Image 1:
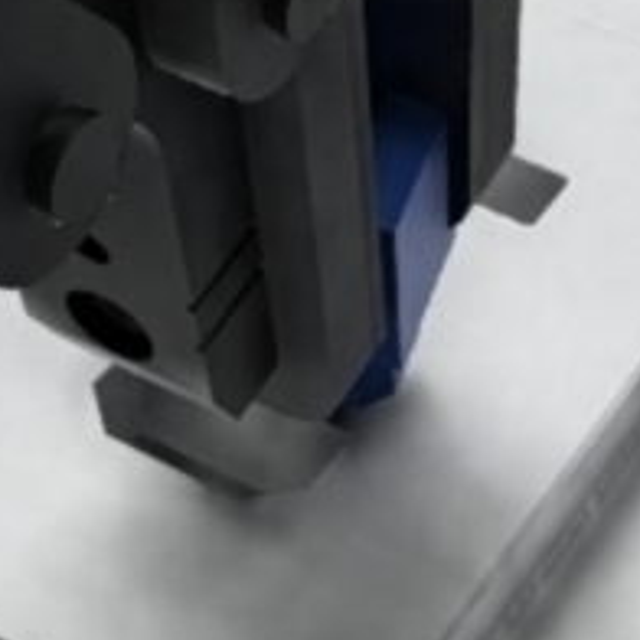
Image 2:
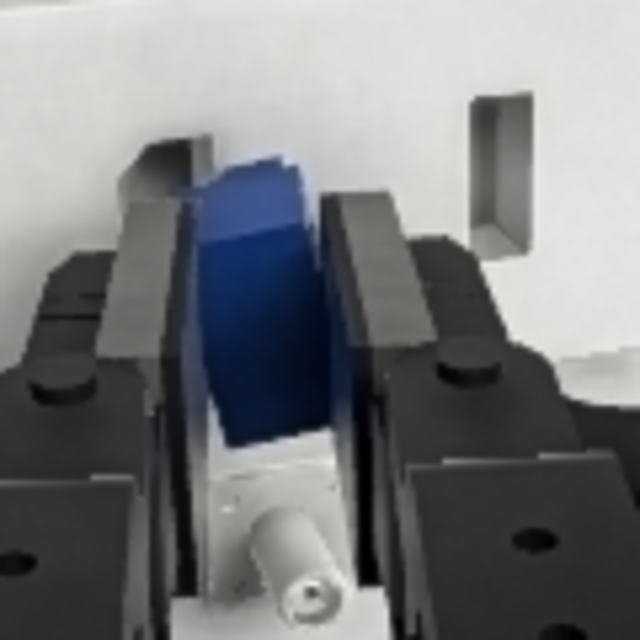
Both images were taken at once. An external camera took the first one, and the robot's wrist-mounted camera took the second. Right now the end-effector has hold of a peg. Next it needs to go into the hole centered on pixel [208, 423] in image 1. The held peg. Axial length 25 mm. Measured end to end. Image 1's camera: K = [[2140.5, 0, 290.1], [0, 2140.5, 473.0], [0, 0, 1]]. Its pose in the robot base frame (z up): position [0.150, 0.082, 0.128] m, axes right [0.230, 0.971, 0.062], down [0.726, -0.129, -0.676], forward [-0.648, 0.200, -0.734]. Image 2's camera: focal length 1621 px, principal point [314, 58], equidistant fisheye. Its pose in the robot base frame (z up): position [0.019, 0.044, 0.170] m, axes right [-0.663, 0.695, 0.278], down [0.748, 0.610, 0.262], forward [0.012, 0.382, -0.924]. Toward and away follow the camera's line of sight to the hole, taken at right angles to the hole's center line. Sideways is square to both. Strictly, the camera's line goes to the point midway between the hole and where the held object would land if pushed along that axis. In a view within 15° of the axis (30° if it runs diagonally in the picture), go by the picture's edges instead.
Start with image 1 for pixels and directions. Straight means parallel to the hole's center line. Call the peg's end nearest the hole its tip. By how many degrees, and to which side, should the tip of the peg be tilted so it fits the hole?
7.0° to the left

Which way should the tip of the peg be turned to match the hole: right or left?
Left

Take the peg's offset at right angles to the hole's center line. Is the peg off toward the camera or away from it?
away

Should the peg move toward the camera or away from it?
toward

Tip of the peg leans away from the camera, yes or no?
Yes

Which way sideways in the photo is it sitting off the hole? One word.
right

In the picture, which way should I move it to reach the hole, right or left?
left

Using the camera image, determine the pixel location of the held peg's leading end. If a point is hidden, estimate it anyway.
[298, 345]

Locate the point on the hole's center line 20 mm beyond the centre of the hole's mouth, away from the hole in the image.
[218, 215]

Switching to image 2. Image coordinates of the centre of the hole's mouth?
[168, 225]

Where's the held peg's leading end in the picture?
[260, 236]

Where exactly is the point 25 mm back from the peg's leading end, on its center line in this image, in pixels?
[265, 337]

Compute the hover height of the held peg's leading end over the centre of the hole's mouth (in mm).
1.5 mm

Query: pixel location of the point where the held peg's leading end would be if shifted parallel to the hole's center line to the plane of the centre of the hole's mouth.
[257, 231]

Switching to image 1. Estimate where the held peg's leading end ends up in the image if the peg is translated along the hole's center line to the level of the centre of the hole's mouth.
[297, 359]
